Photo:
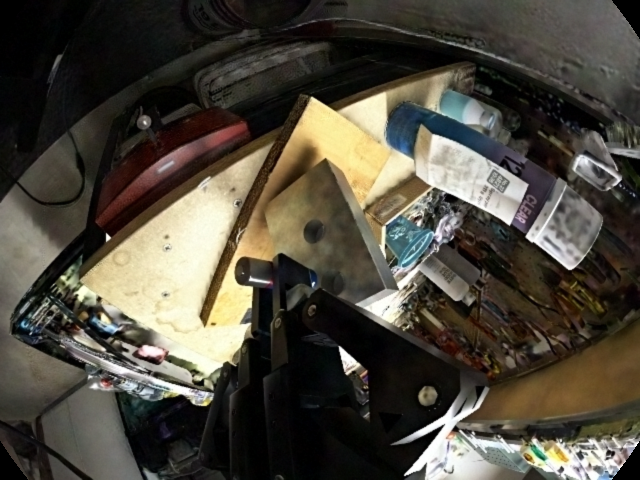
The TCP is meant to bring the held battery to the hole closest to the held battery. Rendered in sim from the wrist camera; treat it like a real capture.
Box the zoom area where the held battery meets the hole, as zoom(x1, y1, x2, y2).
zoom(190, 190, 350, 350)
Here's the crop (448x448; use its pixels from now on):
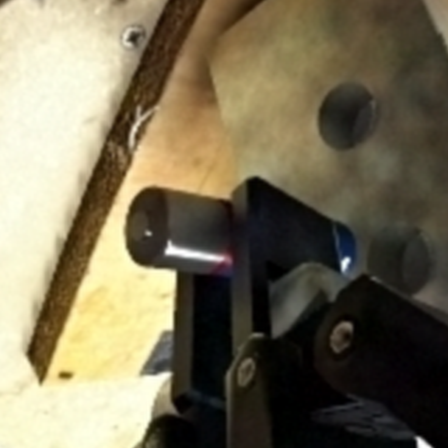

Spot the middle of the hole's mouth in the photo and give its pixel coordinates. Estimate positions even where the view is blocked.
(399, 260)

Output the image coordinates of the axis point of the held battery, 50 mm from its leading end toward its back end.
(140, 225)

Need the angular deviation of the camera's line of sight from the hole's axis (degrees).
32 degrees

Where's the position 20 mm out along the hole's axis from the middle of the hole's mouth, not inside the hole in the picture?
(349, 254)

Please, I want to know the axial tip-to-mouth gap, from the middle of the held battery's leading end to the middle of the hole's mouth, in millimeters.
19.0 mm

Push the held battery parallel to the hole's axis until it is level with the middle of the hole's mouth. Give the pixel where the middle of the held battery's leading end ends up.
(381, 258)

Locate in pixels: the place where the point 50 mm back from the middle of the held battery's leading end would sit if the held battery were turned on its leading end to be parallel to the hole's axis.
(152, 227)

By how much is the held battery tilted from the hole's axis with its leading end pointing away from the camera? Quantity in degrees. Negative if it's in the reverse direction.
-4

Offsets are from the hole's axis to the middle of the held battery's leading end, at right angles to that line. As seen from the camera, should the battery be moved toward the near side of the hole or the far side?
near

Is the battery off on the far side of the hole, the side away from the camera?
Yes
